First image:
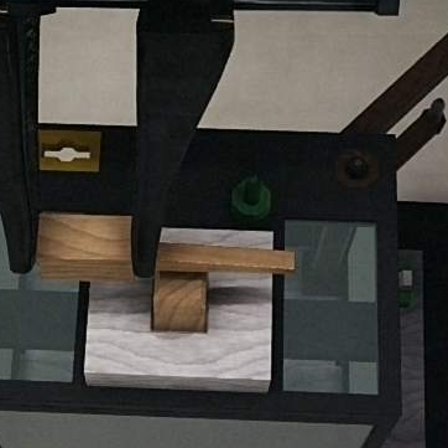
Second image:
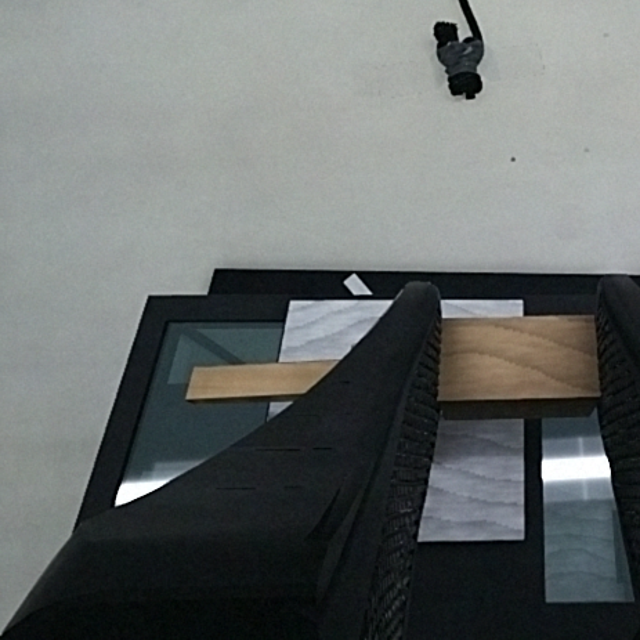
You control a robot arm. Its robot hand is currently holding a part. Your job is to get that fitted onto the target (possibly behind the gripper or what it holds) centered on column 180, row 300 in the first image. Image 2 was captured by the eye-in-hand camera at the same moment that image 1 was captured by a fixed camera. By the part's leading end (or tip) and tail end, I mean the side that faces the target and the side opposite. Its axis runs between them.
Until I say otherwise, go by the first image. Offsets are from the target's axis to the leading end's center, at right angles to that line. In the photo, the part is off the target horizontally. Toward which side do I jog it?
The right side

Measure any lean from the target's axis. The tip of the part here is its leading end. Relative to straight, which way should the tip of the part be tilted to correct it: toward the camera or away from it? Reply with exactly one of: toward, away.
toward
